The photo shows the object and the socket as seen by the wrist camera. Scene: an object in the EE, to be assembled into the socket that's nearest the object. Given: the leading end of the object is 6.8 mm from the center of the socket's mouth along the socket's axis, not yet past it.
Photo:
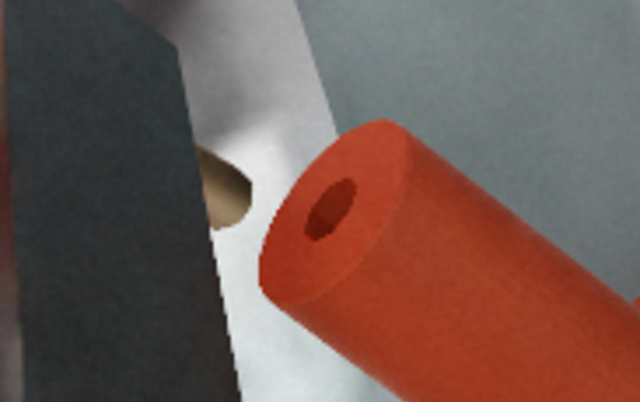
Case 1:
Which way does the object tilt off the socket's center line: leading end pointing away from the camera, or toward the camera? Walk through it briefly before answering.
If it were straight, the object would be seen about 68° from end-on
It's seen about 50° from end-on
Its back end leans 68 - 50 = 18° toward the camera, so its leading end points away from the camera
Final answer: Away

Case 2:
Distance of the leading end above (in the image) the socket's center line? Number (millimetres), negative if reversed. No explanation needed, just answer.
-5.3

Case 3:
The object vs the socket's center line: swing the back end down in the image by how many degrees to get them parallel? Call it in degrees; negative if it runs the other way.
-4

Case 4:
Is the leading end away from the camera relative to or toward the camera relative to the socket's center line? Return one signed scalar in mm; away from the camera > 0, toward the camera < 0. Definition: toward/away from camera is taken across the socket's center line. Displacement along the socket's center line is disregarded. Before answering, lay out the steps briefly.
Leading end at [236, 204], socket at [330, 209]
Gap along the axis ≈ 6.8 mm
Pushed straight in, it lands at [286, 242]
Its miss has a component of 15.3 px away from the camera
Scale that way ≈ 4.25 px/mm
Offset = 15.3 / 4.25 = 3.6 mm
Final answer: 3.6
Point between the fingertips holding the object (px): [21, 48]
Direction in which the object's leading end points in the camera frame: [0.74, 0.50, 0.46]
